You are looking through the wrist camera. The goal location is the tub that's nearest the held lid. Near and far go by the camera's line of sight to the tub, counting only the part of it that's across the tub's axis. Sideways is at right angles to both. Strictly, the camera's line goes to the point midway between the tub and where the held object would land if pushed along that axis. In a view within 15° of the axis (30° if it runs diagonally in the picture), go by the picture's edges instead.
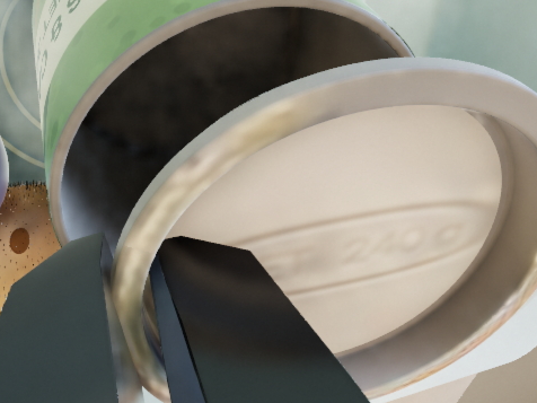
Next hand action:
Tilt the held lid's rear end 2° right and 7° farther from the camera, pivoting on its leading end. Move the held lid 6.0 mm left and 4.1 mm closer to the camera. Then push it straight in.

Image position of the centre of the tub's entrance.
(251, 195)

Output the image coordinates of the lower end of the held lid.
(324, 251)

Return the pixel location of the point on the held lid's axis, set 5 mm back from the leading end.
(336, 274)

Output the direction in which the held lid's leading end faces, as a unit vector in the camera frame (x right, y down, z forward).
[-0.21, -0.68, 0.70]

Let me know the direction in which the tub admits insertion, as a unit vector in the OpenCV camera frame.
[-0.30, -0.73, 0.62]

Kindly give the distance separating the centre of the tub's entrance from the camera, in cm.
8.3 cm

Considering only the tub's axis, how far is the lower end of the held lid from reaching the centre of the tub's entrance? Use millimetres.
13.8 mm

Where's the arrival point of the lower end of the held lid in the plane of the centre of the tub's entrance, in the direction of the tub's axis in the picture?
(291, 193)

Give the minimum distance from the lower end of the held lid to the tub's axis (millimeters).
7.3
